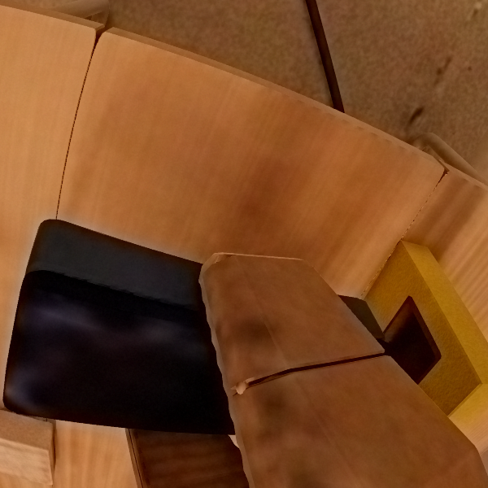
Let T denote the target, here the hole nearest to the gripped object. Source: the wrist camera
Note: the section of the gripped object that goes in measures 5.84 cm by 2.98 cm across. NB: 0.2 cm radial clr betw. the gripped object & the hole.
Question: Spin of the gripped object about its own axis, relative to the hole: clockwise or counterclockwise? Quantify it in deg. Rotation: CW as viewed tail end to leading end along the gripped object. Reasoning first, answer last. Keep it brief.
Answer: Across its leading end, its midline runs from (330, 344) to (354, 400)
Matched to the hole, that would run from (330, 344) to (354, 400)
So it's rolled about 0°
Answer: 0 degrees
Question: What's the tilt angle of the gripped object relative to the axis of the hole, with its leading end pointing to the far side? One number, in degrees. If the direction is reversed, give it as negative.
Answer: 12
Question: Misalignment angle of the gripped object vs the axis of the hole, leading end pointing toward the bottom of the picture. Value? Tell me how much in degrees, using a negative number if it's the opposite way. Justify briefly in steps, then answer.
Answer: Leading end at (341, 371)
50 mm back along its center line: (234, 359)
If it were straight, that would be at (224, 359)
The difference has a component of 1.2 px toward the top of the picture
At about 2.73 px/mm, that's 1.2 / 2.73 = 0.4 mm
Its tail end leans asin(0.4 / 50) = 0° that way
Answer: 0
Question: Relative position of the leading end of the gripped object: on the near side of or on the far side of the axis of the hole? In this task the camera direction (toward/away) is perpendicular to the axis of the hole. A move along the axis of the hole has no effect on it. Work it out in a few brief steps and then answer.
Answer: Leading end at (341, 371), hole at (386, 373)
Gap along the axis ≈ 28.9 mm
Pushed straight in, it lands at (397, 375)
Its miss has a component of 11.3 px to the near side
Scale that way ≈ 1.26 px/mm
Offset = 11.3 / 1.26 = 9.0 mm
Answer: near side
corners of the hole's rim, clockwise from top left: (407, 301), (436, 358), (364, 437), (348, 383)
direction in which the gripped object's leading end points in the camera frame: [0.81, 0.24, 0.54]
